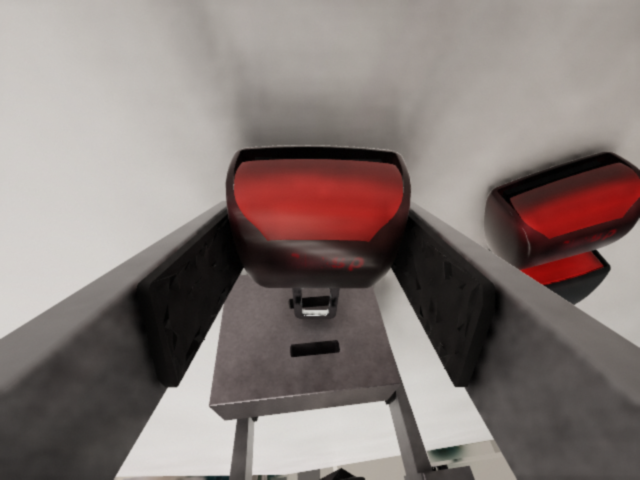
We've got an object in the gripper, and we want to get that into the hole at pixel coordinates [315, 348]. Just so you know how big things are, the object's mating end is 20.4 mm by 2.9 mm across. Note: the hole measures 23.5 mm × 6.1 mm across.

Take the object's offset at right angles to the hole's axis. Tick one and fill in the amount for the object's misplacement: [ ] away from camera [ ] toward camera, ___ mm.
Away from camera, 14.5 mm

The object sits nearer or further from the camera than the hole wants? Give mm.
Further, 14.5 mm.

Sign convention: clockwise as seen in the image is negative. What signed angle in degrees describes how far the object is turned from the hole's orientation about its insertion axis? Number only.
-5.9
